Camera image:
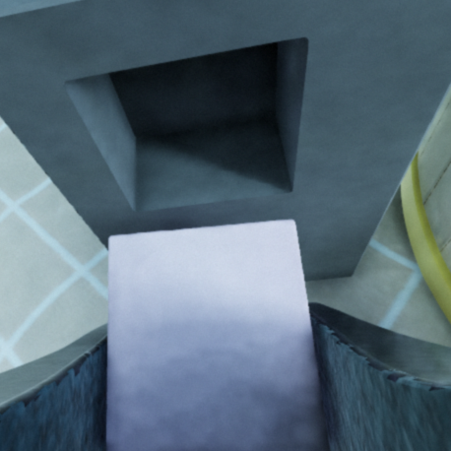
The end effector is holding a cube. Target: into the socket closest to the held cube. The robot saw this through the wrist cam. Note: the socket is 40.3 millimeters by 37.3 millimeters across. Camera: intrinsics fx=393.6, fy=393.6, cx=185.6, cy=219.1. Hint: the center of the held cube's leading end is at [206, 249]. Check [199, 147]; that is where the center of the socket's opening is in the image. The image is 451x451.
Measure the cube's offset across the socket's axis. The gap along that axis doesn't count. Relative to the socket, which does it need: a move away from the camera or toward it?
toward

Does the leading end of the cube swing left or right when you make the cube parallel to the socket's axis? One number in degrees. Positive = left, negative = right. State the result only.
1

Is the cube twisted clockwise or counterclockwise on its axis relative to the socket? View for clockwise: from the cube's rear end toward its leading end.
clockwise

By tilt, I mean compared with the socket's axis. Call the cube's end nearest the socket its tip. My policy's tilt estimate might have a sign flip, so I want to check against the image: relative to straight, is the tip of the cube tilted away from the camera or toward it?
The tip is tilted toward the camera.

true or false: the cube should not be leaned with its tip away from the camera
false

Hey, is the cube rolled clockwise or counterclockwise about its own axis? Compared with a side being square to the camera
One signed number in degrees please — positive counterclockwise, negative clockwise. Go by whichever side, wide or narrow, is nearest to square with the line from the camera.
3

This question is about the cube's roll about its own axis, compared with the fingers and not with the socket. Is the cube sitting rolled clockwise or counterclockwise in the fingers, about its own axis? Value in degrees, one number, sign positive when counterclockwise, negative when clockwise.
1
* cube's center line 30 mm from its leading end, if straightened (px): [219, 387]
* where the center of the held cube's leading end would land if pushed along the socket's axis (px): [203, 214]
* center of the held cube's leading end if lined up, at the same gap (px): [203, 188]
